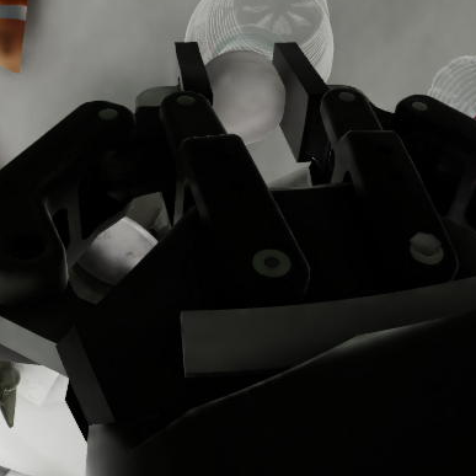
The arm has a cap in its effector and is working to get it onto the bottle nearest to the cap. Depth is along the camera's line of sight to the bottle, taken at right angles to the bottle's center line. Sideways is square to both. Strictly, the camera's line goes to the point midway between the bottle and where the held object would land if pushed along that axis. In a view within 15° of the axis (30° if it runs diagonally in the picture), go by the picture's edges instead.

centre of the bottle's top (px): (247, 72)
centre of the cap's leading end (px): (237, 91)
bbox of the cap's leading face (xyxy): [193, 49, 279, 129]
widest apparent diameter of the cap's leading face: 88 px
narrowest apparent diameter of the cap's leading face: 77 px
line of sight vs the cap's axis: 29°
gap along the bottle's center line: 22.1 mm
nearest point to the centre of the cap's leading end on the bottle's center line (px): (239, 91)
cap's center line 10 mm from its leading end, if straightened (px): (232, 101)
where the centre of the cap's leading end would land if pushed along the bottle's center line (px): (245, 72)
